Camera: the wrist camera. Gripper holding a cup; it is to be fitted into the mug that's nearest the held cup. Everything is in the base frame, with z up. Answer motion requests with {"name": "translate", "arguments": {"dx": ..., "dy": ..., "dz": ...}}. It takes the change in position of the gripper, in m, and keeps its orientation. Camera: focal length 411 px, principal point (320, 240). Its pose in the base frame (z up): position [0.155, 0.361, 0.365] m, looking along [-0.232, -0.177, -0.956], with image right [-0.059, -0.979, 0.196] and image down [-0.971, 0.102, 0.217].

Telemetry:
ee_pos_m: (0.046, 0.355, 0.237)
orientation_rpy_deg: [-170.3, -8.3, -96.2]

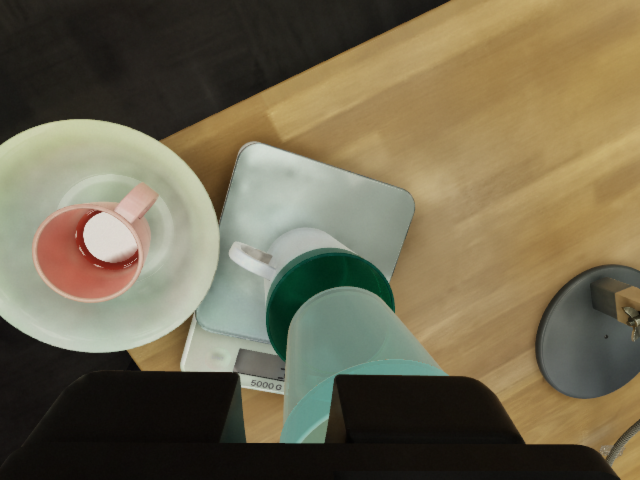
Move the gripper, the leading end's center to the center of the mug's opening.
{"name": "translate", "arguments": {"dx": 0.000, "dy": 0.000, "dz": -0.019}}
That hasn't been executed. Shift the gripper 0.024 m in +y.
{"name": "translate", "arguments": {"dx": 0.000, "dy": 0.024, "dz": 0.000}}
